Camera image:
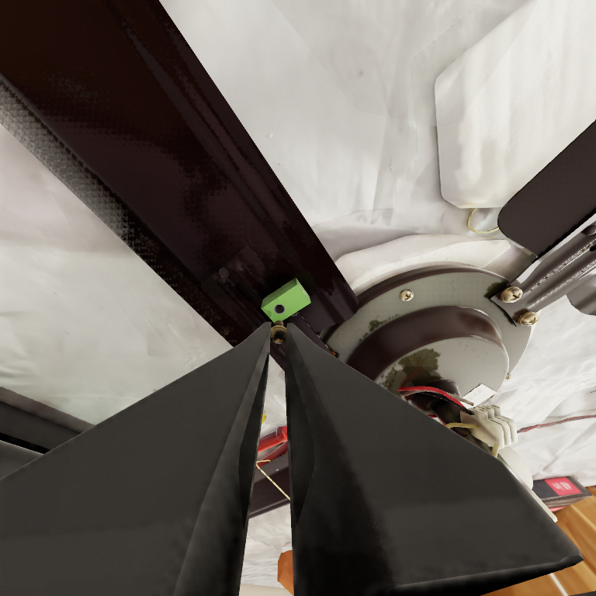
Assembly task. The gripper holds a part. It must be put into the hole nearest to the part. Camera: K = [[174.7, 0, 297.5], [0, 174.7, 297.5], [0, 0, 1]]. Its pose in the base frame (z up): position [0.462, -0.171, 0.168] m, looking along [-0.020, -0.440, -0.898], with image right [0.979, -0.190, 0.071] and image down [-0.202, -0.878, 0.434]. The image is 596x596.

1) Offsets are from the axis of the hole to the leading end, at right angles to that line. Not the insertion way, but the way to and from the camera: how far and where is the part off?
5.3 mm too far from the camera
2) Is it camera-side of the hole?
No.
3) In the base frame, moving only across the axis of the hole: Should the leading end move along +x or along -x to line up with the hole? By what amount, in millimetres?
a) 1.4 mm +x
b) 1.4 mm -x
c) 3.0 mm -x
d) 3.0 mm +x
a
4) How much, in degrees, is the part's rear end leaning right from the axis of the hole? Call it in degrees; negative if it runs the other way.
0
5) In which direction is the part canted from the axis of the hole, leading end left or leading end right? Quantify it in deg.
0°
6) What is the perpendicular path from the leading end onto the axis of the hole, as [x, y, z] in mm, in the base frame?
[1.4, 5.1, 0.0]
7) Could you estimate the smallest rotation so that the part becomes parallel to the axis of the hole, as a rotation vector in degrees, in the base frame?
[-1, 0, 0]
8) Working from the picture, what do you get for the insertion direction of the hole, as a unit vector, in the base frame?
[0.00, 0.00, -1.00]
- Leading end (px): [278, 323]
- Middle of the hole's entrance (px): [279, 309]
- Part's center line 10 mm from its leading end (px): [278, 334]
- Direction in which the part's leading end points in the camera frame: [-0.07, -0.45, 0.89]
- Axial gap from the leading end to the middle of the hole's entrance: 6.8 mm
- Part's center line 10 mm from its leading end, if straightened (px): [278, 334]
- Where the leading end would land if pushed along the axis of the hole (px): [279, 316]
